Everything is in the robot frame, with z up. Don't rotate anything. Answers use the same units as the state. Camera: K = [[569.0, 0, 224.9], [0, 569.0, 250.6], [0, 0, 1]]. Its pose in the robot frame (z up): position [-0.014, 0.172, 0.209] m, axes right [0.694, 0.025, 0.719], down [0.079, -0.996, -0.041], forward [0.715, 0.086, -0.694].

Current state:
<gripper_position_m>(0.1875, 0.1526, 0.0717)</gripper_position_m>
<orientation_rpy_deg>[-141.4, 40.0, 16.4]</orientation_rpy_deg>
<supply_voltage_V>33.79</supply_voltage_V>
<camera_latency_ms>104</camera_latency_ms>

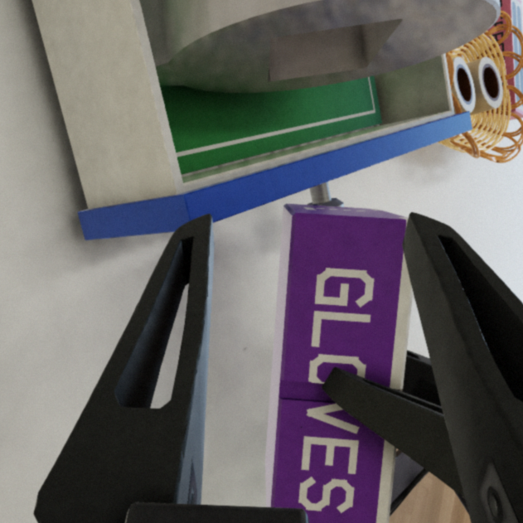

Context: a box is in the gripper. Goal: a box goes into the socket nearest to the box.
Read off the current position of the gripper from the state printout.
(0.1875, 0.1526, 0.0717)
